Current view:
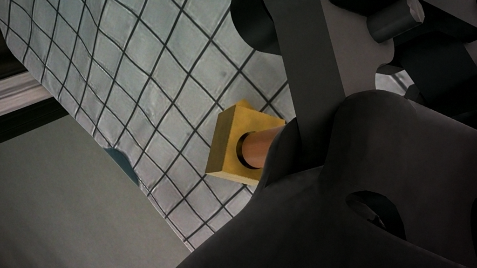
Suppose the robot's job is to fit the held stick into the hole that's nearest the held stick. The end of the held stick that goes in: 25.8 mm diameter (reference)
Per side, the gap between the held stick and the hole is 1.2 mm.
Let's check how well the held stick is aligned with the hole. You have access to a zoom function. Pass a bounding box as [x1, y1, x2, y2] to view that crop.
[210, 110, 310, 210]
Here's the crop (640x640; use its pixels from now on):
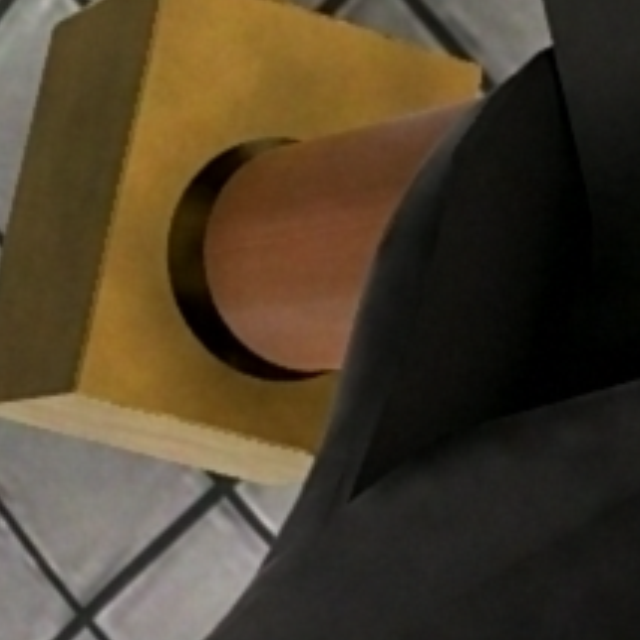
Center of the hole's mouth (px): [281, 259]
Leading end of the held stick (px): [305, 257]
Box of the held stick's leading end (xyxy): [202, 144, 405, 370]
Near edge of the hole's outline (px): [170, 284]
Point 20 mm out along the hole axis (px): [356, 241]
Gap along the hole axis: 3.2 mm
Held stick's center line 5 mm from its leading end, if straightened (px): [323, 253]
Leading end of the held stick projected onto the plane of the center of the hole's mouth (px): [294, 259]

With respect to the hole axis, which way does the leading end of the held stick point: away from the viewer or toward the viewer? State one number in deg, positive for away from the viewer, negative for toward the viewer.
-2

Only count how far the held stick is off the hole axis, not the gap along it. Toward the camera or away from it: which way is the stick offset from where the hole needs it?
Away

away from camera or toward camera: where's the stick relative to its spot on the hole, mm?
away from camera, 1.5 mm
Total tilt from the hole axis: 3°
